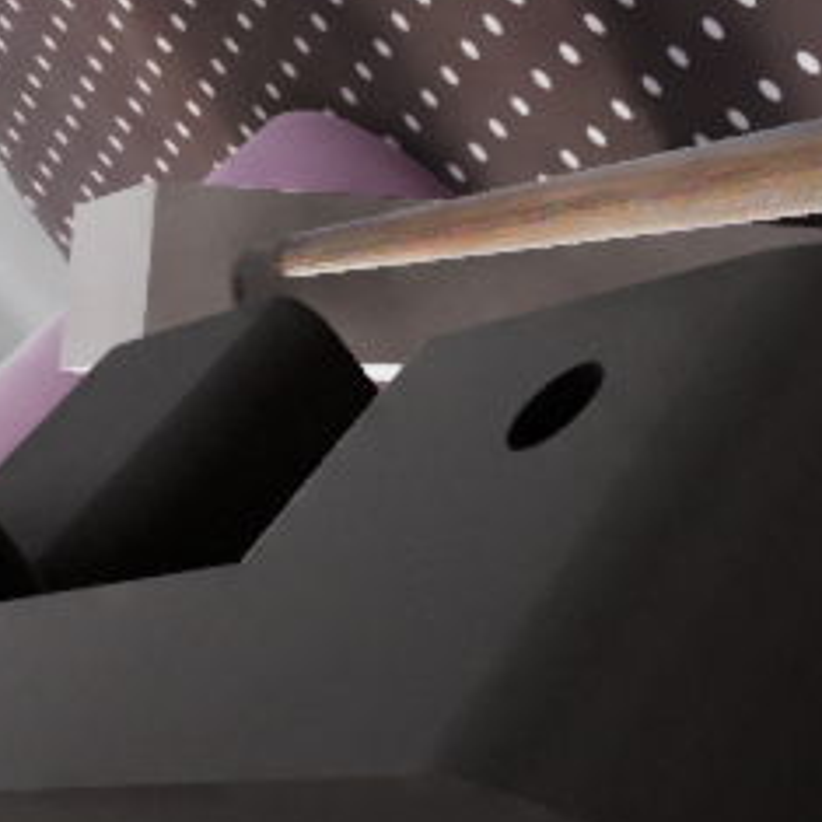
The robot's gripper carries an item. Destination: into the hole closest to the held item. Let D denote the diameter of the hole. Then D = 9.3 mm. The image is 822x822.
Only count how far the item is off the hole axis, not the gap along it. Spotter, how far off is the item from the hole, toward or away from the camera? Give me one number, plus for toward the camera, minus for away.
-2.0 mm
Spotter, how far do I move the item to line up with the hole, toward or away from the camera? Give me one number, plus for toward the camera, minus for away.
+2.0 mm
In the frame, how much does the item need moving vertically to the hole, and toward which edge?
2.4 mm, toward the bottom edge
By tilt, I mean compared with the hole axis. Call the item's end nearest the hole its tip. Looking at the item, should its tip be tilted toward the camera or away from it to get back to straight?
away
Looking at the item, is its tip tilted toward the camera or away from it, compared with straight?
toward
